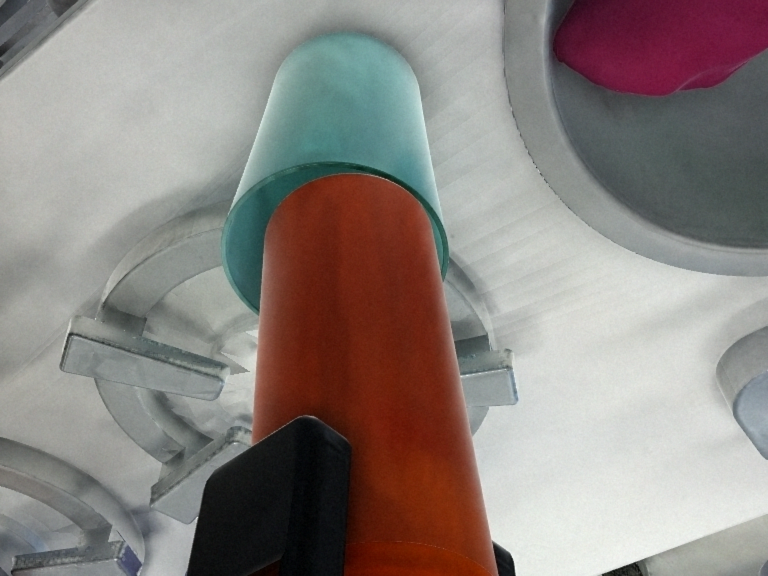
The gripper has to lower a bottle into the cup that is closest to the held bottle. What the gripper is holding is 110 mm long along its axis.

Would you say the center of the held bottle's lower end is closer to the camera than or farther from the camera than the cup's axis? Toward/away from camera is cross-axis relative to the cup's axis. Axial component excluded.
Closer
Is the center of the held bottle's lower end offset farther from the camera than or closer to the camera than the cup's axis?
Closer
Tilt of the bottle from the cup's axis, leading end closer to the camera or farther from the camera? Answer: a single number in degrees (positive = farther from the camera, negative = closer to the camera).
1
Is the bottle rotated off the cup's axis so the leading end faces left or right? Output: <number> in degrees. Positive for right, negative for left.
-4
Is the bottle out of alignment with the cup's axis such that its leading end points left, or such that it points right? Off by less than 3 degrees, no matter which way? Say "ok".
Left
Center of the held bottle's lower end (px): (349, 241)
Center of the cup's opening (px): (334, 259)
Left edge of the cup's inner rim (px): (225, 252)
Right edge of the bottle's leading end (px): (432, 243)
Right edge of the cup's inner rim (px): (443, 267)
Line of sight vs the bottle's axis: 37 degrees
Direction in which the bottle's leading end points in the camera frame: [-0.07, -0.64, 0.76]
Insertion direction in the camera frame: [0.01, -0.65, 0.76]
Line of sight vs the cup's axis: 39 degrees
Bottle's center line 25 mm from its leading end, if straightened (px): (344, 325)
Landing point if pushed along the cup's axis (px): (349, 235)
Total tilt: 4 degrees
